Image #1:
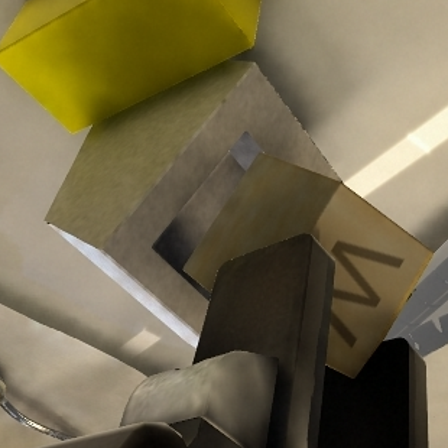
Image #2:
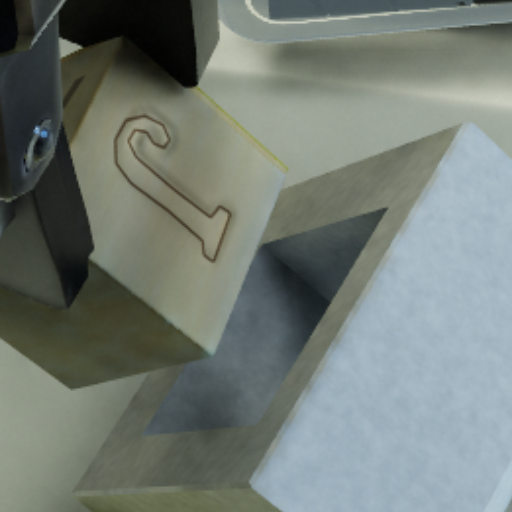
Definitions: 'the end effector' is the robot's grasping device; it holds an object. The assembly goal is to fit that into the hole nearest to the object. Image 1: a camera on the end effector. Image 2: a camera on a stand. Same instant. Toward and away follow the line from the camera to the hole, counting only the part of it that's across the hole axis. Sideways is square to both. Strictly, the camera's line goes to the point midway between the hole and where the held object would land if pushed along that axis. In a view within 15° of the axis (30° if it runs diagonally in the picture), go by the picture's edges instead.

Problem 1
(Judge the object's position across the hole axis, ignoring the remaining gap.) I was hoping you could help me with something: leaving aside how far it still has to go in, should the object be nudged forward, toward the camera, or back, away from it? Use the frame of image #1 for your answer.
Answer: back

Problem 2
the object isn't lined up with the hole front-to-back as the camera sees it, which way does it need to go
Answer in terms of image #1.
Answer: back, away from the camera

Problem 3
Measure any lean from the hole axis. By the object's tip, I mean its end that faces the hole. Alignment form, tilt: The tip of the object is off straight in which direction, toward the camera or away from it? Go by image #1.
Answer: The tip is off straight by 7° away from the camera.

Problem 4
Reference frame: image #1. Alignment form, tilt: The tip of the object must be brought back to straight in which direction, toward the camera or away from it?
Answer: The tip must be brought back 7° toward the camera.

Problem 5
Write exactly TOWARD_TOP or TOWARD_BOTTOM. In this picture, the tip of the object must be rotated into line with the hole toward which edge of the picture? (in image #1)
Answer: TOWARD_BOTTOM

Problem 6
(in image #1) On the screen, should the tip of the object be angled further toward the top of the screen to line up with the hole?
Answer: No

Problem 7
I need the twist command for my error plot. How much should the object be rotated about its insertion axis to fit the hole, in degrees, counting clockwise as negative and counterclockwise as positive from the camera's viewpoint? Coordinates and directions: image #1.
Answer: -12°
